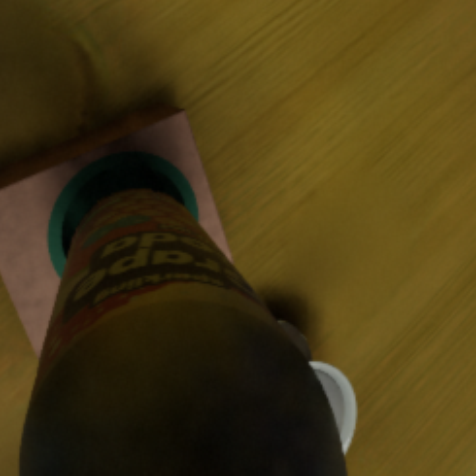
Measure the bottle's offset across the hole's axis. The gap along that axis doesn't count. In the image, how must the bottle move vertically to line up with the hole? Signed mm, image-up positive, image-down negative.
+5.9 mm

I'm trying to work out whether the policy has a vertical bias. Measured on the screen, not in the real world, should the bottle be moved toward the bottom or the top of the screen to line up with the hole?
Top

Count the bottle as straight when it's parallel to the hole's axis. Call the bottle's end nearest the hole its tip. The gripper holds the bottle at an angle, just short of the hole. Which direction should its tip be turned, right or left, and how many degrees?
Left, 15 degrees

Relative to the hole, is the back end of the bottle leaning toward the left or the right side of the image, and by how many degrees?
Toward the left side, 15 degrees

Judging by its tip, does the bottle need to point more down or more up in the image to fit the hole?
up

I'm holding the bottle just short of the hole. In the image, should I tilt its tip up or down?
Up

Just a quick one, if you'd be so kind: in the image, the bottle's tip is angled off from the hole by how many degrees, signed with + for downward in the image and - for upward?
+7°
